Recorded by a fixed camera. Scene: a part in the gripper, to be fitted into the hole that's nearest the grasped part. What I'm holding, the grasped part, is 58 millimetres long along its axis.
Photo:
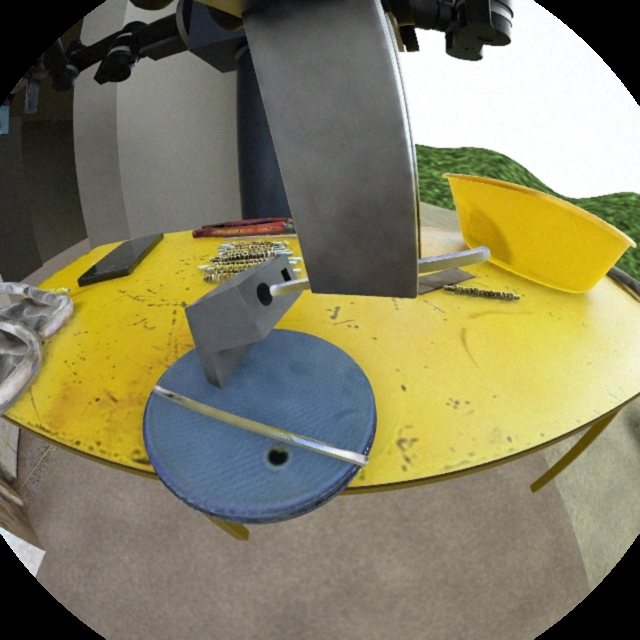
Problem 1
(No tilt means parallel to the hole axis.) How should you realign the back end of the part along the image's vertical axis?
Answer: Tilt it up

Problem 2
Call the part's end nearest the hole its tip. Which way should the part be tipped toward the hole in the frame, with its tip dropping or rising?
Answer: dropping

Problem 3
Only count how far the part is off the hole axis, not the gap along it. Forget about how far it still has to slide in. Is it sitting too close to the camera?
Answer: Yes

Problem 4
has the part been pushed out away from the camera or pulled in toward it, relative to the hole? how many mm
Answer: pulled in toward the camera, 2.8 mm

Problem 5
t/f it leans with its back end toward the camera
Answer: true

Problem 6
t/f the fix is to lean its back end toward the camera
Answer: false

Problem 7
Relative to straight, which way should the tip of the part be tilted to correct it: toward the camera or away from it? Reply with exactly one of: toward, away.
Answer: toward
